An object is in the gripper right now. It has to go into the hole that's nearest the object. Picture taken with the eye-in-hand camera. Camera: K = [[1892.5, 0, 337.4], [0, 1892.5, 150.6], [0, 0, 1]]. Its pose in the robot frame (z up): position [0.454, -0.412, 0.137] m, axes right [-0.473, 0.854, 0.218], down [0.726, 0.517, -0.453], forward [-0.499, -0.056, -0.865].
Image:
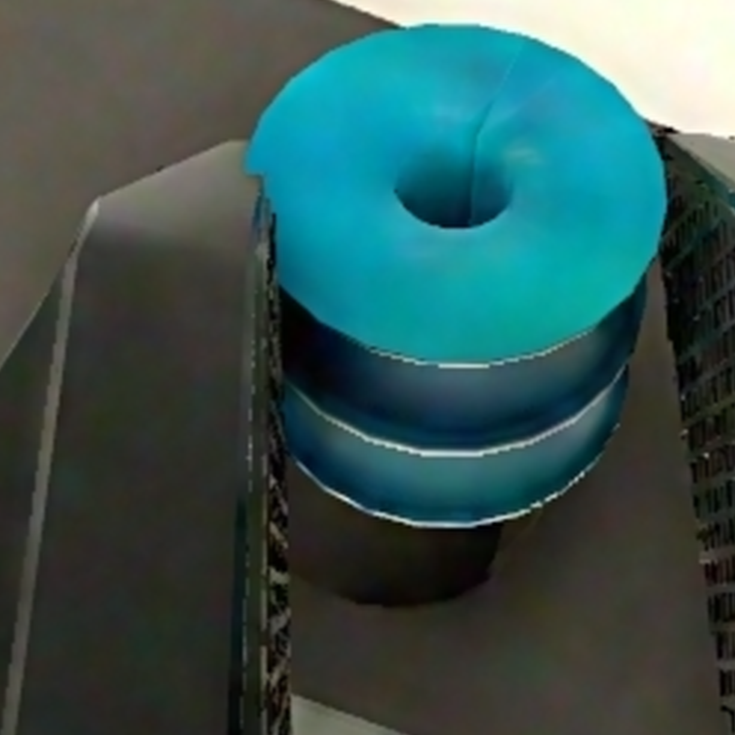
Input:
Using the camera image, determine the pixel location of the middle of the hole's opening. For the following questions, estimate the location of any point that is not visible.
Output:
[385, 434]

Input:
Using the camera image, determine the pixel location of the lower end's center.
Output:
[441, 359]

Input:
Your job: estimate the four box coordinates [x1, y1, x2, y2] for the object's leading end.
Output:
[255, 211, 627, 526]

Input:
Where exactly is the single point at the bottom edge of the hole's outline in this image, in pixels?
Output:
[387, 608]

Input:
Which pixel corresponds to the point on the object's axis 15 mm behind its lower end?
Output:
[453, 195]

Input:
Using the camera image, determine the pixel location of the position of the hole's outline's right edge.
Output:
[552, 446]

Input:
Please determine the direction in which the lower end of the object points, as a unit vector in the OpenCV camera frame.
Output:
[0.00, 0.62, 0.78]

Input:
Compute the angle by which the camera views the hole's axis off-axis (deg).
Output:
24°

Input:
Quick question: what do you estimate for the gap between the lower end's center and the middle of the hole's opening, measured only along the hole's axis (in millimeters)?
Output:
13 mm

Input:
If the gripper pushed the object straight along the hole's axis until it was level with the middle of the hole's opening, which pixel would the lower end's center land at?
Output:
[385, 434]

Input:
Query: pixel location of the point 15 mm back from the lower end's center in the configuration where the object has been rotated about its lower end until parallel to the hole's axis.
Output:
[523, 248]

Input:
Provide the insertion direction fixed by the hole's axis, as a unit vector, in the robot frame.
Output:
[0.00, 0.00, -1.00]

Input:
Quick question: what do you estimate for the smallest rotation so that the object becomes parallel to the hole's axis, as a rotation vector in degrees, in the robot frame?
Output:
[-16, 3, 0]

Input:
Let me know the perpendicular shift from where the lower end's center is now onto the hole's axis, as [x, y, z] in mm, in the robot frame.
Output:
[0.0, 0.0, 0.0]

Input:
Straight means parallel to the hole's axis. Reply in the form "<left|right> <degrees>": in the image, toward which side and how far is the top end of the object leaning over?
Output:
left 13

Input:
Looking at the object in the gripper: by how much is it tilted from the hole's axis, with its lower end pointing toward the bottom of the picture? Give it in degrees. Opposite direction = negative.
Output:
11

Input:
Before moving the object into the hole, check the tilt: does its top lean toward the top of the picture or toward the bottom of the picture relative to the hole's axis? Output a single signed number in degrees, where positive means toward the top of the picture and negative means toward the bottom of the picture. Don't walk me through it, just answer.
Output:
11
